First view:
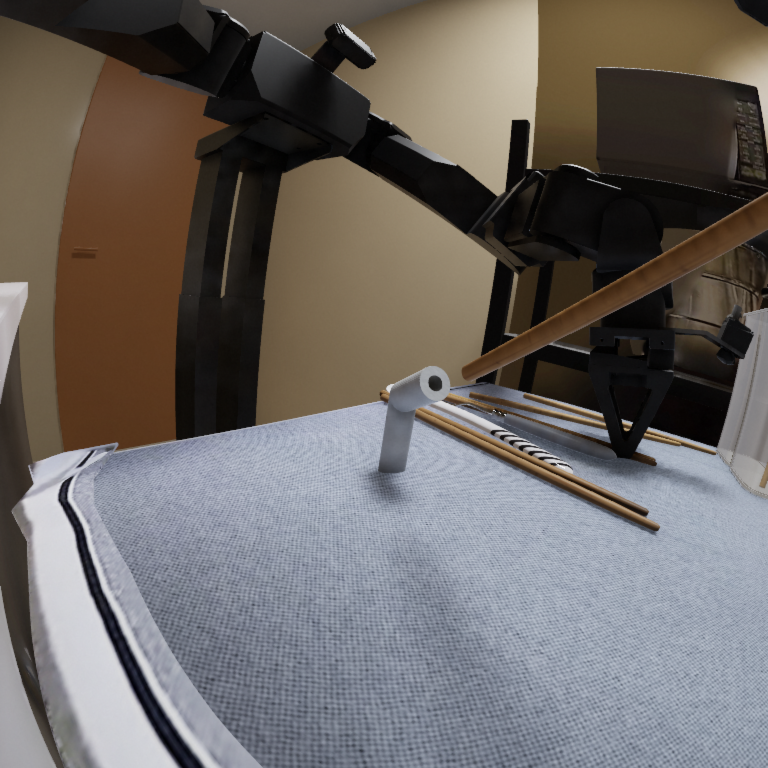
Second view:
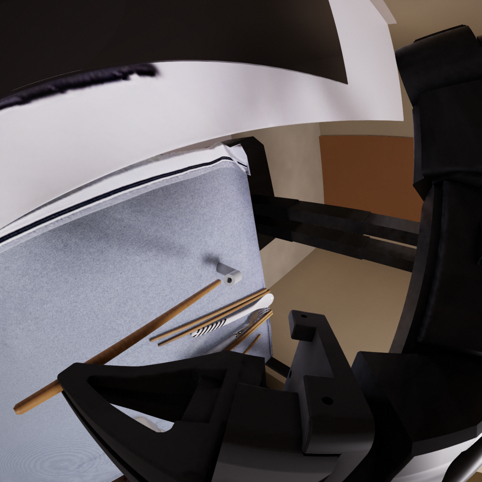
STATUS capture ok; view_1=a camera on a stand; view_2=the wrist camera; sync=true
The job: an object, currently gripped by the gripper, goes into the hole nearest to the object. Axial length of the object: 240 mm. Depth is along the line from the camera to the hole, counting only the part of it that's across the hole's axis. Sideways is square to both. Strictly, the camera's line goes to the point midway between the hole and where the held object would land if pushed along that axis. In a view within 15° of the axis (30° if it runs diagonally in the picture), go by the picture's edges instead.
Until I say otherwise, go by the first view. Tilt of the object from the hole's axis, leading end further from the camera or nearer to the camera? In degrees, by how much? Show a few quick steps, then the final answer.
Leading end at (467, 373)
50 mm back along its center line: (570, 320)
If it were straight, that would be at (572, 330)
The difference has a component of 2.5 px further from the camera
At about 1.9 px/mm, that's 2.5 / 1.9 = 1.3 mm
Its tail end leans asin(1.3 / 50) = 1° that way, so its leading end points nearer to the camera
=> nearer, 1 degree
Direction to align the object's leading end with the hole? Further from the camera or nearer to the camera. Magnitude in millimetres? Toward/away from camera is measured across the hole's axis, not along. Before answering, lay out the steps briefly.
The first view: leading end at (467, 373), hole at (435, 383)
The second view: leading end at (218, 281), hole at (229, 280)
Let g be the gap along the axis, d the offset away from the first view's camera, and s the offset downward in the first view
s ≈ 1.4 mm
In the first view it looks 12.4 mm out along the axis: 0.57 g + 0.82 d - 0.01 s = 12.4
In the second view it looks -4.9 mm across the axis (down is positive): 0.92 d - 0.39 s = -4.9
Solving: g = 28.6 mm, d = -4.7 mm
=> further, 4.7 mm
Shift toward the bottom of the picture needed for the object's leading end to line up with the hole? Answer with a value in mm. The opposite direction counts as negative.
-1.4
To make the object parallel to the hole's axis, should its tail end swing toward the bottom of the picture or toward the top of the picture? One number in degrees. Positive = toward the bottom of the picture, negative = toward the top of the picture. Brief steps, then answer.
Leading end at (467, 373)
50 mm back along its center line: (570, 320)
If it were straight, that would be at (572, 330)
The difference has a component of 10.0 px toward the top of the picture
At about 3.64 px/mm, that's 10.0 / 3.64 = 2.7 mm
Its tail end leans asin(2.7 / 50) = 3° that way, so its leading end points toward the bottom of the picture
=> 3
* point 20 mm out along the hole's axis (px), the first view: (461, 372)
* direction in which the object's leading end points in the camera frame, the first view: [-0.41, 0.28, 0.87]
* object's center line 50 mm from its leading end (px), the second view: (201, 293)
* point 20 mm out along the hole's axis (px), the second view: (223, 283)
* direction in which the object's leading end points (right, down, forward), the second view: [0.25, -0.07, 0.97]
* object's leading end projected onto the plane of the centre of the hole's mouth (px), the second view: (227, 276)
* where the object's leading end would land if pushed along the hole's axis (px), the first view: (428, 389)
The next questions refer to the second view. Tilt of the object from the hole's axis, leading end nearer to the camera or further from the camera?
further
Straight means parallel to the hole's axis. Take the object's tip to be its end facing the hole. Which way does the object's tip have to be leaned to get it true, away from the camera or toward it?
Toward
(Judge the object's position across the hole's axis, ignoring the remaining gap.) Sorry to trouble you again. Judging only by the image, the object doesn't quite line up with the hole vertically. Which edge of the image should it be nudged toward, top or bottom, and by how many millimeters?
Bottom, 4.9 mm
